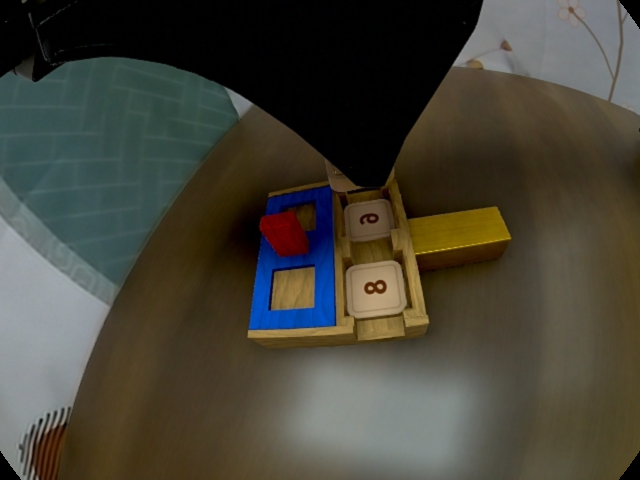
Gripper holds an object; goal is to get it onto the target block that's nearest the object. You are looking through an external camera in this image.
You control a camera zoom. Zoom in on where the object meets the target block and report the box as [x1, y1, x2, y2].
[310, 120, 450, 260]
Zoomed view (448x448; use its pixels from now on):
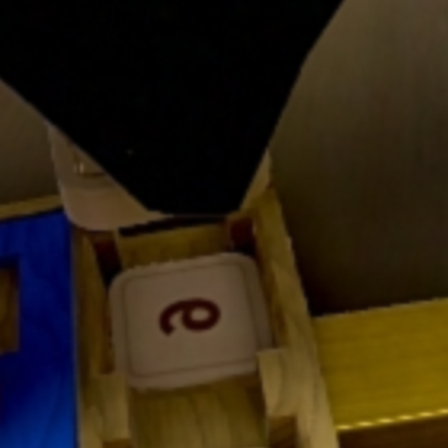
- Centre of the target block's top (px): (188, 316)
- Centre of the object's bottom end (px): (155, 152)
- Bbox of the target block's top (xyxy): [104, 246, 282, 395]
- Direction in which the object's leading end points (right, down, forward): [0.21, 0.57, 0.80]
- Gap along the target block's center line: 0.0375 m
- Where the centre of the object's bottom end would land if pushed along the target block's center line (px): (188, 317)

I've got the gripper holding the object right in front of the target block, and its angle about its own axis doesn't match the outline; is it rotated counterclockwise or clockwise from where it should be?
It's rotated 5° counterclockwise from where it should be.

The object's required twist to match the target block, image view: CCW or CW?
CW

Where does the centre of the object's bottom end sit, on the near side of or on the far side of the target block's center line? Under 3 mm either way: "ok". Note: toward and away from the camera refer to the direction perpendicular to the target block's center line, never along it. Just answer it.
ok
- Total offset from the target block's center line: 0.0001 m
